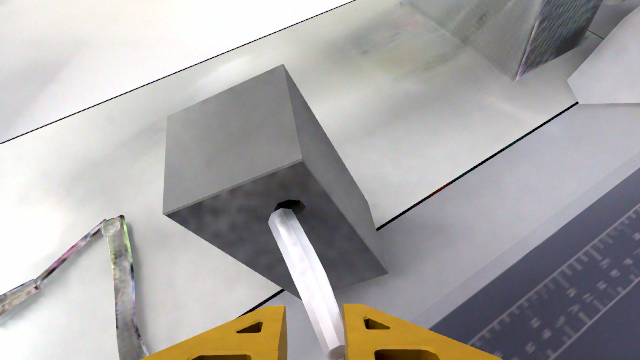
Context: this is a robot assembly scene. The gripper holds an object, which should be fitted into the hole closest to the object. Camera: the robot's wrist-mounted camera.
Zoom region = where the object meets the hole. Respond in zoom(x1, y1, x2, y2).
zoom(190, 190, 350, 350)
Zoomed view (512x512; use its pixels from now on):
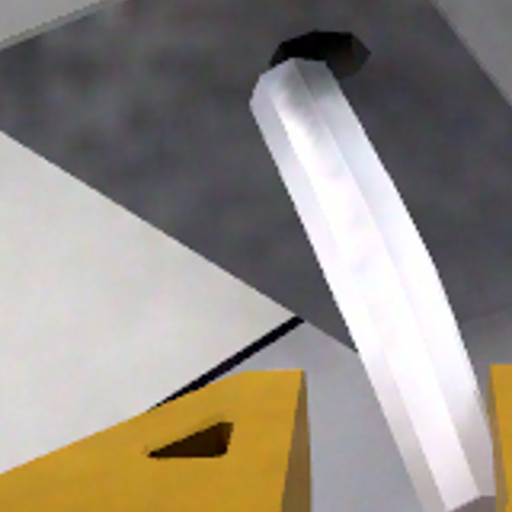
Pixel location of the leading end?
[294, 94]
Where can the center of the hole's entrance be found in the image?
[320, 58]
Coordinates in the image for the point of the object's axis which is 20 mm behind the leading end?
[366, 244]
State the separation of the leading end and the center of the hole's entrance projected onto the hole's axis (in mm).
3.4 mm
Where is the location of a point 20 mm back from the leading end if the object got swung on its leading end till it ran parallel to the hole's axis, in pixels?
[325, 302]
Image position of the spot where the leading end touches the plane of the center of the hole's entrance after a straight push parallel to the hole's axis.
[290, 63]
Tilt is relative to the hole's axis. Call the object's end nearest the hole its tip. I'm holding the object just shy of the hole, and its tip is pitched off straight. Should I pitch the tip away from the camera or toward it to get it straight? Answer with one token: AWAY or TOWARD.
TOWARD
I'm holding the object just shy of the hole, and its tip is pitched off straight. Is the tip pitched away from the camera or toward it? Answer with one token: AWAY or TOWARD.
AWAY
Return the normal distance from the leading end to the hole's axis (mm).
2.8 mm
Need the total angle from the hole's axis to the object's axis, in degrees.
23°
